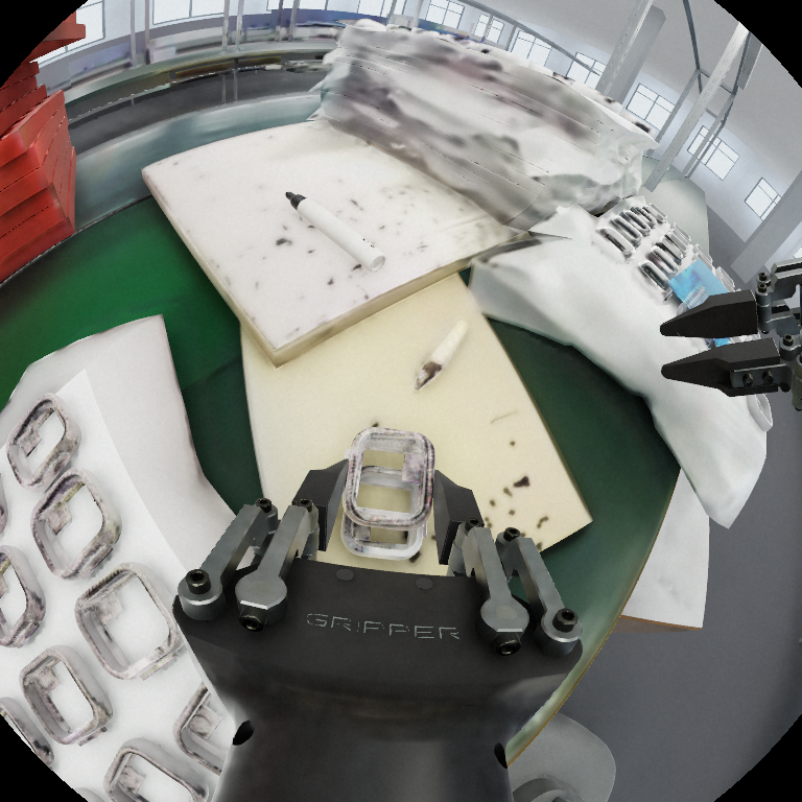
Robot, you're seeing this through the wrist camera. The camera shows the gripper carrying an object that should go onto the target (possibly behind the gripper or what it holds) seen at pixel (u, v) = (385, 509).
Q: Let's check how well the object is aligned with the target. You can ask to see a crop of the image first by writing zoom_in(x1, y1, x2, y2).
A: zoom_in(260, 350, 480, 570)
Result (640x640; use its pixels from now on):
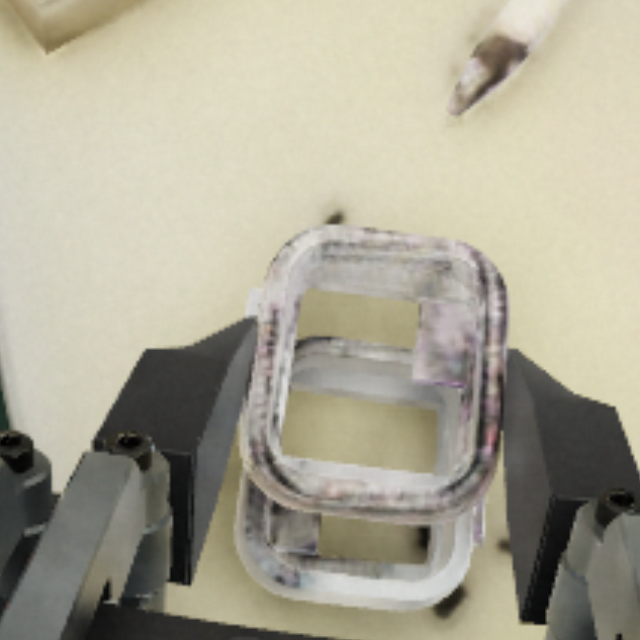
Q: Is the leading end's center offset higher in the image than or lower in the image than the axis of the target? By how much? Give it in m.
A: 0.0130 m higher
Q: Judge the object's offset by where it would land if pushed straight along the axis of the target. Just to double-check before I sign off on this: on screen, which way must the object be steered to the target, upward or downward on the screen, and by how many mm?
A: Downward, 13.0 mm
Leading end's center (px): [376, 380]
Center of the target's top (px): [365, 465]
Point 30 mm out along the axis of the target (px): [399, 425]
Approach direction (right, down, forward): [-0.21, 0.48, 0.85]
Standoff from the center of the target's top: 0.0100 m
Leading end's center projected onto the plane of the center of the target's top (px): [366, 395]
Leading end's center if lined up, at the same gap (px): [375, 453]
